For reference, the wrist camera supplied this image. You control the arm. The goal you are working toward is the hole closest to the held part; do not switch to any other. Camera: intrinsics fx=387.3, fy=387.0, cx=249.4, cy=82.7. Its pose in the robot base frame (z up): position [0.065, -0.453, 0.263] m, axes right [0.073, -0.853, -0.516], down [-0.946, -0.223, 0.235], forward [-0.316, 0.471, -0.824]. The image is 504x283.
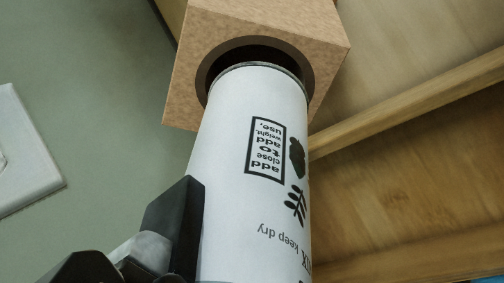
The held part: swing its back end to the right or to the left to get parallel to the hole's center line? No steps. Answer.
Right
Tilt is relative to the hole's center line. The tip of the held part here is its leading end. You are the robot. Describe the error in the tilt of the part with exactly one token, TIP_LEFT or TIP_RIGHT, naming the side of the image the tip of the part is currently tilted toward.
TIP_RIGHT
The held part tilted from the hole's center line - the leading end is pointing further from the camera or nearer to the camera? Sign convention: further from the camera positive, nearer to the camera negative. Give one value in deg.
1
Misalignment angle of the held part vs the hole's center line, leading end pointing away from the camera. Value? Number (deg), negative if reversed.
1
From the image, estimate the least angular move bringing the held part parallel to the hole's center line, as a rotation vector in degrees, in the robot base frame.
[5, -2, 1]
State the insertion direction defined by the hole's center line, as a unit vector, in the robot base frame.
[0.30, 0.51, -0.81]
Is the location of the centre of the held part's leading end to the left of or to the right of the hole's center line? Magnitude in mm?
Right, 1.5 mm
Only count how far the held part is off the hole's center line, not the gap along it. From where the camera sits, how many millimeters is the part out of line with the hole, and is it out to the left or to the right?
1.5 mm, to the right
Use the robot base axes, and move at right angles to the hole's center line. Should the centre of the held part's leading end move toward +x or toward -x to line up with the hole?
-x
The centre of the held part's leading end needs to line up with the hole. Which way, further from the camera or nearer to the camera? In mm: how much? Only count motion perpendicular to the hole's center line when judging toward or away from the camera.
Further, 7.3 mm
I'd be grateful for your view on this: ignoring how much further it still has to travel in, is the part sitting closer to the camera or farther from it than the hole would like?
closer
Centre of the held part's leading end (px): (257, 103)
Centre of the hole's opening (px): (254, 87)
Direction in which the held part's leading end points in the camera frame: [0.10, -0.57, 0.82]
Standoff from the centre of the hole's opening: 23.5 mm
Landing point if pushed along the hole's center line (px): (257, 77)
